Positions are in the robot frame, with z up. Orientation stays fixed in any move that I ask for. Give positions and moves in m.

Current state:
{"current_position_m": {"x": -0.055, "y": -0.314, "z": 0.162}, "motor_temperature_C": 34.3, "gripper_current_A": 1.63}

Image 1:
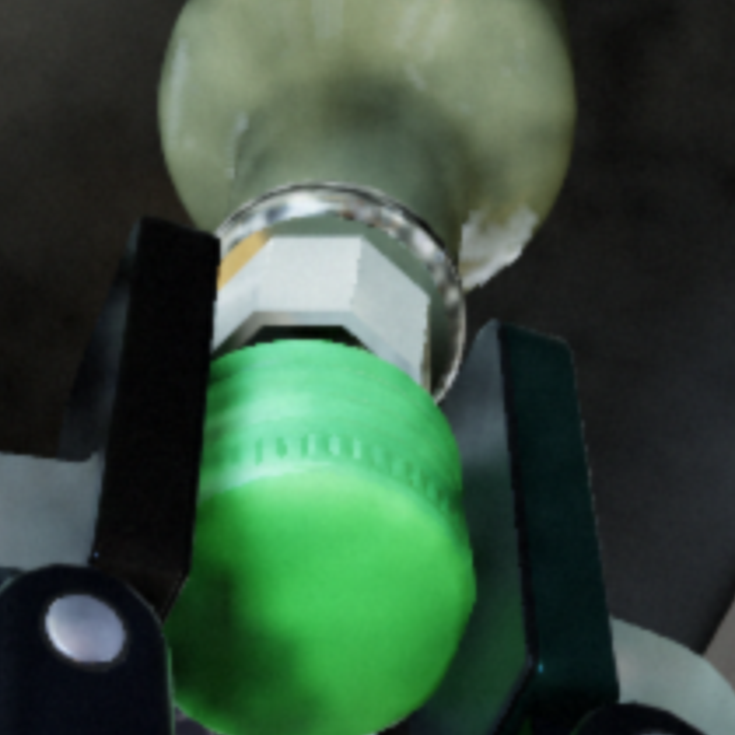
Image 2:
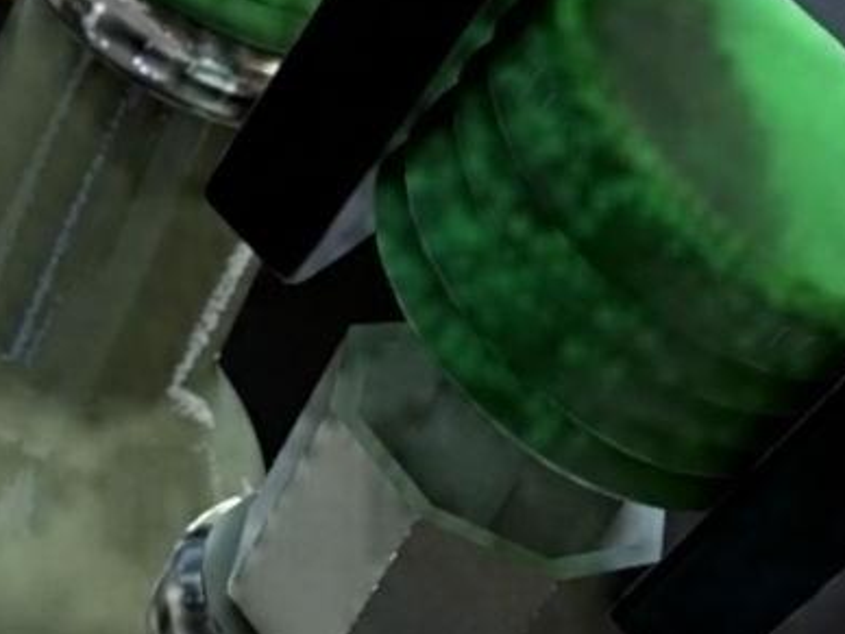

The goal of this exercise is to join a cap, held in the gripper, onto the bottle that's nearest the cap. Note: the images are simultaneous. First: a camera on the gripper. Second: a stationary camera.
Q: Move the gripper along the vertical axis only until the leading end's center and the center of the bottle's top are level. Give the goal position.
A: {"x": -0.055, "y": -0.314, "z": 0.154}

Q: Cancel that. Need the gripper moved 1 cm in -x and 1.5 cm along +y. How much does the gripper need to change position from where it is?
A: {"x": -0.010, "y": 0.015, "z": 0.000}
